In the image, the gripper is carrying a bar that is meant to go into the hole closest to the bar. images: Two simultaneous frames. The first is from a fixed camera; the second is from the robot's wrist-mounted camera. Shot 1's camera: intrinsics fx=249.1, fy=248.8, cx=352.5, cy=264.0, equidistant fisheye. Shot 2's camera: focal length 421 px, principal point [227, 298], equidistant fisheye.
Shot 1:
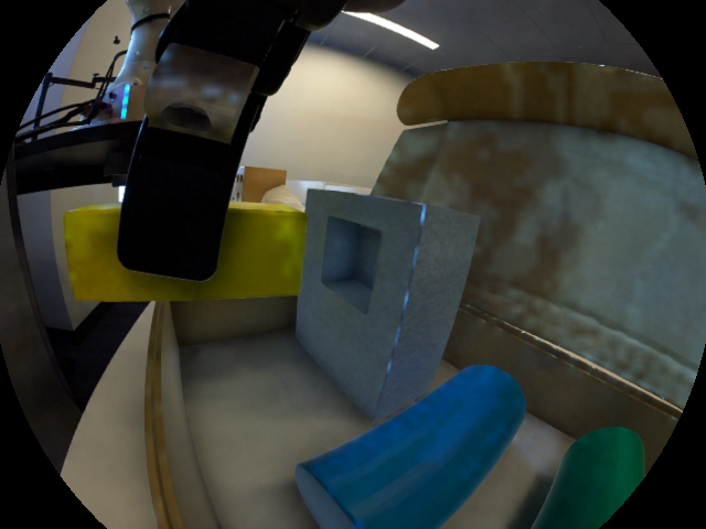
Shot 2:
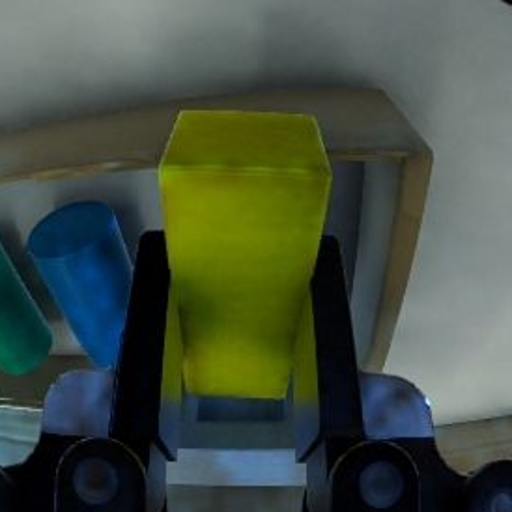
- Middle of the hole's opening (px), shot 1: [345, 261]
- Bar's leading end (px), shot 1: [291, 244]
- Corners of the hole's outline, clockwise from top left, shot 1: [328, 214], [382, 230], [367, 316], [320, 282]
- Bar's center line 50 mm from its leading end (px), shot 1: [115, 245]
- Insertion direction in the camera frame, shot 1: [0.80, -0.06, 0.60]
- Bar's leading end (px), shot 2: [236, 362]
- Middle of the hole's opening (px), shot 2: [237, 382]
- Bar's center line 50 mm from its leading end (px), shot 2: [244, 190]
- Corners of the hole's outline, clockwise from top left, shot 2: [194, 348], [284, 346], [286, 421], [185, 421]
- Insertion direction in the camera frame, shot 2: [0.10, 0.68, 0.73]
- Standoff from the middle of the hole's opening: 18.2 mm
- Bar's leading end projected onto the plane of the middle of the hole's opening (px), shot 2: [242, 398]
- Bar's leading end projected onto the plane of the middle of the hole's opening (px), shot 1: [344, 243]
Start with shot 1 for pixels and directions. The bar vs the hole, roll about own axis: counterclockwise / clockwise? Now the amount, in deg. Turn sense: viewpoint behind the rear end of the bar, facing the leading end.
0°
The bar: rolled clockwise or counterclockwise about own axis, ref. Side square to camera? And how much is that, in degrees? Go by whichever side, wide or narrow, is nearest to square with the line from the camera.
Clockwise, 13°
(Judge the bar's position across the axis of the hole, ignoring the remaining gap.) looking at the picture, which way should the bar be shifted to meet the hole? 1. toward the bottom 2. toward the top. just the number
1
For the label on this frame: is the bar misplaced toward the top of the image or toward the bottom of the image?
Top
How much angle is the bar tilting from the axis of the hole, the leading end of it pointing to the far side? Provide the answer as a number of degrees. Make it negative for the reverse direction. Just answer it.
-6
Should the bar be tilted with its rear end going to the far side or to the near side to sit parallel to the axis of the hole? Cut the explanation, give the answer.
Near side
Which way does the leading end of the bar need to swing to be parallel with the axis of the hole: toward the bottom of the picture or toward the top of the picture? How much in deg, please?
Up, 2°
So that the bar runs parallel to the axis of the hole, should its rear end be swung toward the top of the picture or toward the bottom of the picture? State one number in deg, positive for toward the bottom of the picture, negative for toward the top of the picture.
2
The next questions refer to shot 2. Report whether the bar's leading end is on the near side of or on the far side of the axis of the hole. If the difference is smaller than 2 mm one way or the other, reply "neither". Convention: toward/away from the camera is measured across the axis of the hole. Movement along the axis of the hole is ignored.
Near side
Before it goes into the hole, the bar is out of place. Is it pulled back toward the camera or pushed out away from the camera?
Pulled back
